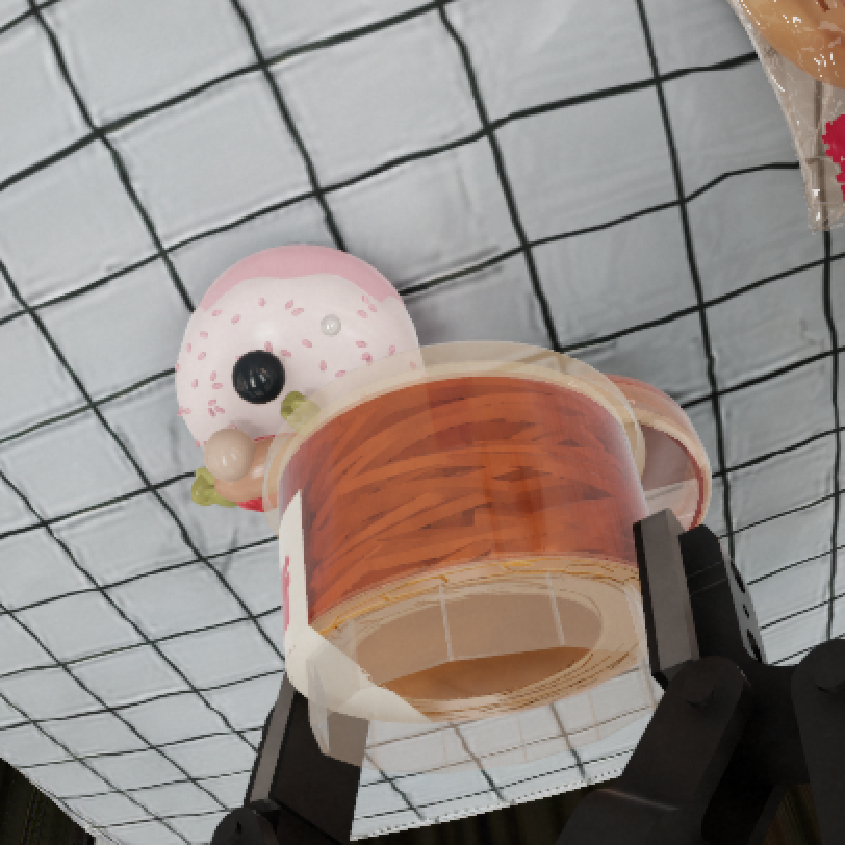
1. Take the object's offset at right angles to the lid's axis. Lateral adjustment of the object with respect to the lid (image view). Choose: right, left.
Right
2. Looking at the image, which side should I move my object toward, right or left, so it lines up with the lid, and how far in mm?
Right, 26 mm
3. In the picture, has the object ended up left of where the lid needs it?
Yes
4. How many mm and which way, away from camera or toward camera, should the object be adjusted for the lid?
40 mm away from the camera.
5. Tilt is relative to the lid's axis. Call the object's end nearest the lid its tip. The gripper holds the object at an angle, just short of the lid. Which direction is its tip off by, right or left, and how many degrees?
Right, 2 degrees
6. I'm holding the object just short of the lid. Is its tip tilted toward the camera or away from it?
Toward the camera.
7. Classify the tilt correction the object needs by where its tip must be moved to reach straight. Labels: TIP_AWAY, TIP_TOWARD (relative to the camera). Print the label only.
TIP_AWAY
